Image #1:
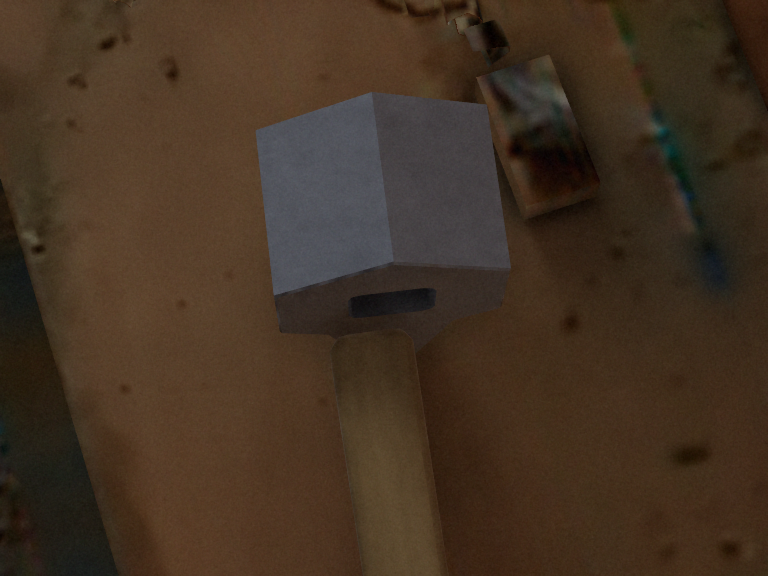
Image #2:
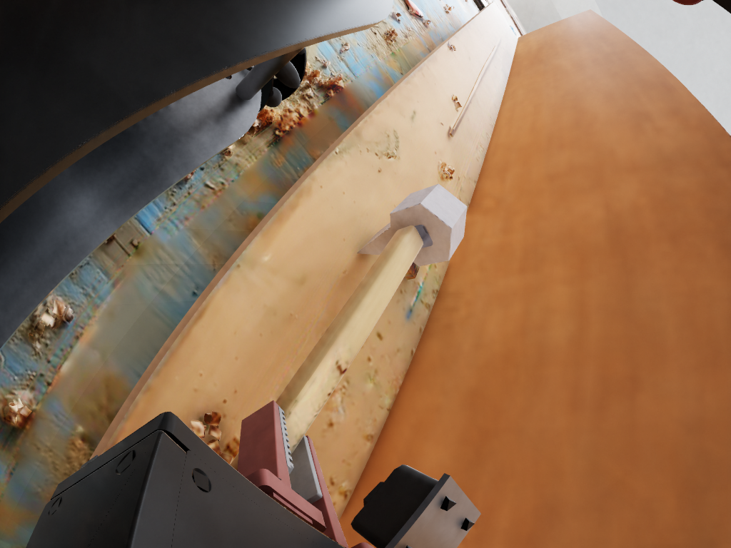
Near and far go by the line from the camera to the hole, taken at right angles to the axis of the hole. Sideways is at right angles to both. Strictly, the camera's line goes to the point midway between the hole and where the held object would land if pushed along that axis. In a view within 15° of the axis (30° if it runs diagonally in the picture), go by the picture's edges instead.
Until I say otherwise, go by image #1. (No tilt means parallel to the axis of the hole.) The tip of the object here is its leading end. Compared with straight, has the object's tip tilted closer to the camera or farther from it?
Farther from the camera.
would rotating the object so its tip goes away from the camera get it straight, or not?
no
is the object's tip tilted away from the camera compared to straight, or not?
yes
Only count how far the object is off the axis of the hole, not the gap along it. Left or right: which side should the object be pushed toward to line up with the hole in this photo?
right
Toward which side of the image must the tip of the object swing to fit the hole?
Right
